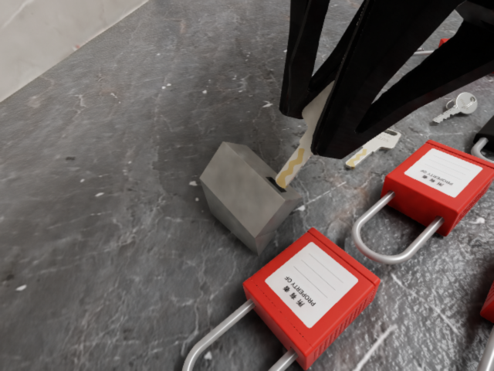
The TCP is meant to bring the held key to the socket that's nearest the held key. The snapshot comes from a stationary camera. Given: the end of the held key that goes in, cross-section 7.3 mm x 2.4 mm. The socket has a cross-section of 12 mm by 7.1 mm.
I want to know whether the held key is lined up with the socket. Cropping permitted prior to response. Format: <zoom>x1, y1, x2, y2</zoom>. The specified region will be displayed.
<zoom>240, 120, 340, 220</zoom>
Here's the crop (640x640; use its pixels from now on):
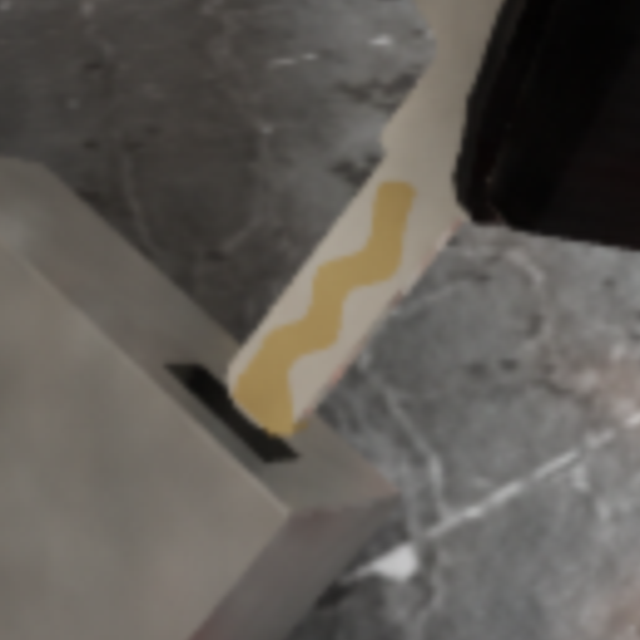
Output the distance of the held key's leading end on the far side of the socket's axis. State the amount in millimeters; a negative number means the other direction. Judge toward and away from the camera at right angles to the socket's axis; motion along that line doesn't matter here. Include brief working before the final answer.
Leading end at (254, 416), socket at (231, 411)
Gap along the axis ≈ 2.8 mm
Pushed straight in, it lands at (232, 443)
Its miss has a component of 25.1 px towards the camera
Scale that way ≈ 3.9 px/mm
Offset = 25.1 / 3.9 = 6.4 mm
Answer: -6.4
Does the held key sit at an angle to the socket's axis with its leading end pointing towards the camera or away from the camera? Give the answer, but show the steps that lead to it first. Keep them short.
If it were straight, the held key would be seen about 73° from end-on
It's seen about 65° from end-on
Its tail end leans 73 - 65 = 8° towards the camera, so its leading end points away from the camera
Answer: Away
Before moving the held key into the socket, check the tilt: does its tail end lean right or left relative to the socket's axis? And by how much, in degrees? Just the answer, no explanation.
Left, 1°
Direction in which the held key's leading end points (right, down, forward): [-0.50, 0.72, 0.48]
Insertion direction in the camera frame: [-0.55, 0.76, 0.36]
